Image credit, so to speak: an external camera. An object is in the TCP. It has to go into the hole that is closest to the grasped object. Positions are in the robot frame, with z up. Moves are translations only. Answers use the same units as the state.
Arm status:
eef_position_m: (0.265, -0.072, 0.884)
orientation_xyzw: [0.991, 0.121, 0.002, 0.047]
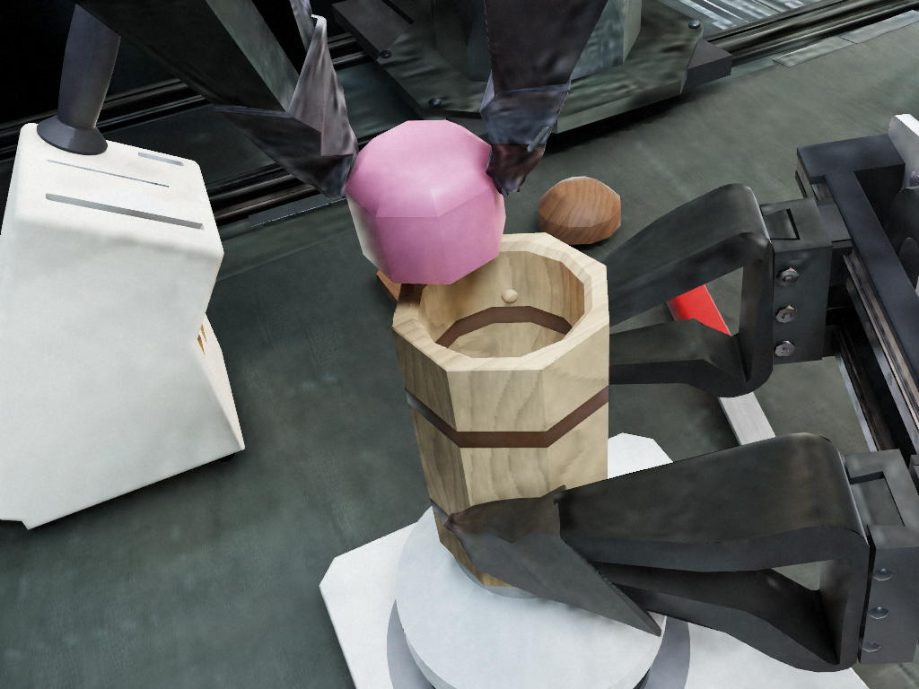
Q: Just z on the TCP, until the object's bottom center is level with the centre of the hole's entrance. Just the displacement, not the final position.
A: (0.000, 0.000, -0.006)
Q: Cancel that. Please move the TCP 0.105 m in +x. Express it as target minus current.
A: (0.105, 0.000, 0.000)
